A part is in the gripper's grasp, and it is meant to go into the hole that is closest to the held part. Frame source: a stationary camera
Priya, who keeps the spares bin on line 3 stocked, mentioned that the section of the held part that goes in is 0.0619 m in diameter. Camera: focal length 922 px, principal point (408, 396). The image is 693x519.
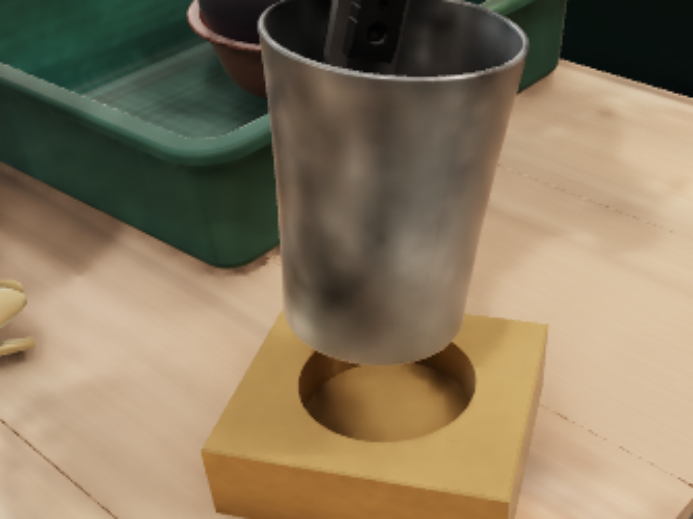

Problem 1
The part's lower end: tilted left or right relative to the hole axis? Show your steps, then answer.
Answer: Lower end at (373, 315)
50 mm back along its center line: (382, 179)
If it were straight, that would be at (365, 183)
The difference has a component of 17.2 px right
At about 3.29 px/mm, that's 17.2 / 3.29 = 5.2 mm
Its tail end leans asin(5.2 / 50) = 6° that way, so its lower end points left
=> Left
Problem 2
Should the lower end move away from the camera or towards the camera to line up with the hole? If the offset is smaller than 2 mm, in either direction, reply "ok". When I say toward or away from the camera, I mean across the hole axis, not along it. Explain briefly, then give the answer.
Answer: Lower end at (373, 315), hole at (387, 379)
Gap along the axis ≈ 36.9 mm
Pushed straight in, it lands at (378, 395)
Its miss has a component of 15.3 px towards the camera
Scale that way ≈ 1.8 px/mm
Offset = 15.3 / 1.8 = 8.5 mm
=> Away
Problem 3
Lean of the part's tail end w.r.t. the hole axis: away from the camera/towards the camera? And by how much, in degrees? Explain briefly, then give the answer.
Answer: Lower end at (373, 315)
50 mm back along its center line: (382, 179)
If it were straight, that would be at (365, 183)
The difference has a component of 3.5 px away from the camera
At about 1.64 px/mm, that's 3.5 / 1.64 = 2.1 mm
Its tail end leans asin(2.1 / 50) = 2° that way, so its lower end points towards the camera
=> 2° away
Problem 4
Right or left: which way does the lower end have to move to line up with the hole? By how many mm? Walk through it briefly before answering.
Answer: Lower end at (373, 315), hole at (387, 379)
Gap along the axis ≈ 36.9 mm
Pushed straight in, it lands at (378, 395)
Its miss has a component of 9.2 px left
Scale that way ≈ 2.71 px/mm
Offset = 9.2 / 2.71 = 3.4 mm
=> 3.4 mm right
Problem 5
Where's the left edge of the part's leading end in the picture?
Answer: (285, 312)
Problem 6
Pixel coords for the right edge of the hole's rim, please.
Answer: (475, 374)
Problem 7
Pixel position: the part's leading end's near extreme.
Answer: (376, 368)
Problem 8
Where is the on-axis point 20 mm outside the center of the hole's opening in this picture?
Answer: (384, 337)
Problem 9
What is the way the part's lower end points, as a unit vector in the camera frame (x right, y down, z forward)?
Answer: [-0.08, 0.77, 0.63]
